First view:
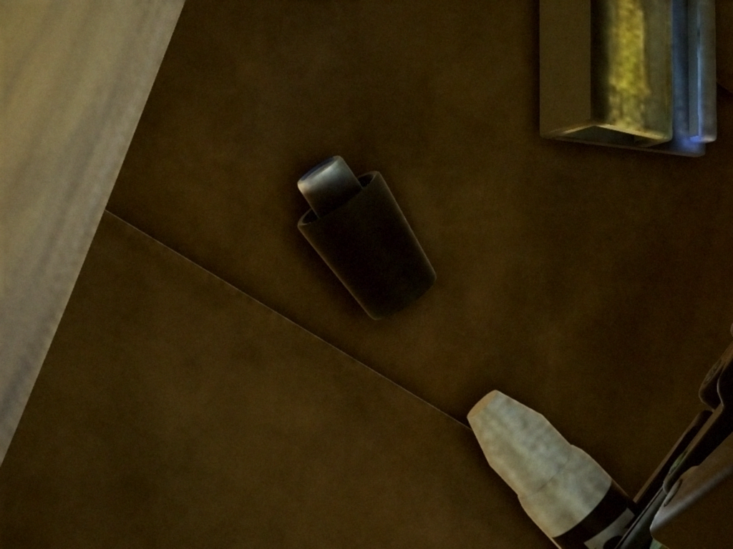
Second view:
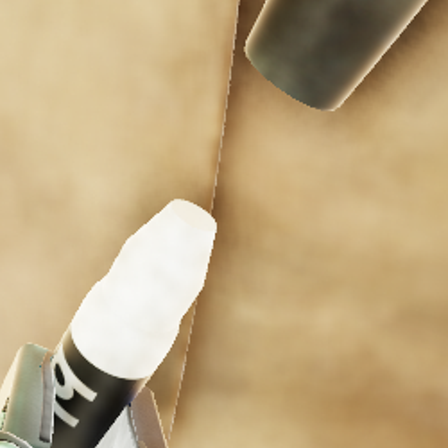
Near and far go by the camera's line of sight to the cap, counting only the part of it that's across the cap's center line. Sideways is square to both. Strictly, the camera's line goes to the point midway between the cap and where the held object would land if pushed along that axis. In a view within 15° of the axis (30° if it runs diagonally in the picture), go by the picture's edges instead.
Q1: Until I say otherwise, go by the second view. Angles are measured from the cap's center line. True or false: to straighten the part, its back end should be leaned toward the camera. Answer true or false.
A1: false

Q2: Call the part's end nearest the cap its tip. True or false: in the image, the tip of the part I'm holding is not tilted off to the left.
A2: False

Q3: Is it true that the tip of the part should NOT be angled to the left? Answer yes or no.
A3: yes

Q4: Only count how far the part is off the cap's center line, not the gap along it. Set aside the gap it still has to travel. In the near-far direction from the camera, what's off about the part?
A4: It's too near the camera.

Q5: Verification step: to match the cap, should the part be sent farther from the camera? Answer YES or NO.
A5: YES

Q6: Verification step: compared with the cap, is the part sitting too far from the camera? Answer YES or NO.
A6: NO
